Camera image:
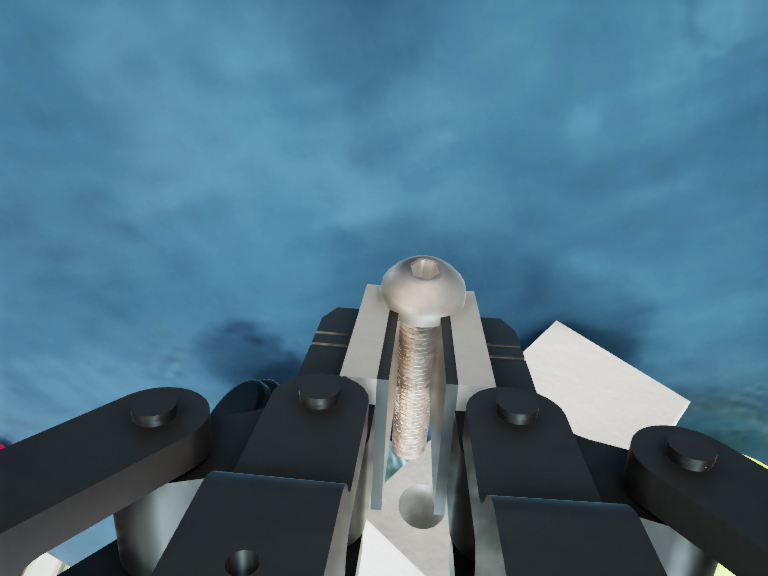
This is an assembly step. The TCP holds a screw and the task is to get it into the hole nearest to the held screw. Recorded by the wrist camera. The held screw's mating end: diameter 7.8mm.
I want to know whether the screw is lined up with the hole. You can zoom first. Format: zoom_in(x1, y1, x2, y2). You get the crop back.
zoom_in(280, 316, 540, 576)
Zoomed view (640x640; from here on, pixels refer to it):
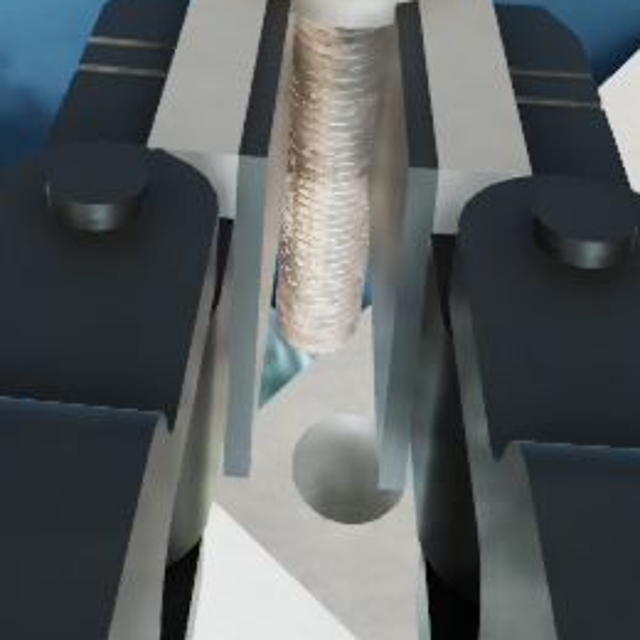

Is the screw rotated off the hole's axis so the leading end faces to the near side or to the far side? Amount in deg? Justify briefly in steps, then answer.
Leading end at (316, 322)
30 mm back along its center line: (335, 115)
If it were straight, that would be at (339, 117)
The difference has a component of 1.6 px to the far side
At about 9.78 px/mm, that's 1.6 / 9.78 = 0.2 mm
Its back end leans asin(0.2 / 30) = 0° that way
=> 0°

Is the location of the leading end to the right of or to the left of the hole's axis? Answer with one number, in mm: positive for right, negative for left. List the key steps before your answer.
Leading end at (316, 322), hole at (349, 467)
Gap along the axis ≈ 23.8 mm
Pushed straight in, it lands at (303, 445)
Its miss has a component of 48.8 px left
Scale that way ≈ 9.67 px/mm
Offset = 48.8 / 9.67 = 5.0 mm
=> -5.0

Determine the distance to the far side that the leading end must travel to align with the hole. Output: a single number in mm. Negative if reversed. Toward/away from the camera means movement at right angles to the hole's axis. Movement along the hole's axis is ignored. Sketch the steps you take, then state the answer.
Leading end at (316, 322), hole at (349, 467)
Gap along the axis ≈ 23.8 mm
Pushed straight in, it lands at (303, 445)
Its miss has a component of 14.3 px to the far side
Scale that way ≈ 9.05 px/mm
Offset = 14.3 / 9.05 = 1.6 mm
=> -1.6
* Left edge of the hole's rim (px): (292, 458)
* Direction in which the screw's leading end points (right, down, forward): [-0.02, 0.73, 0.69]
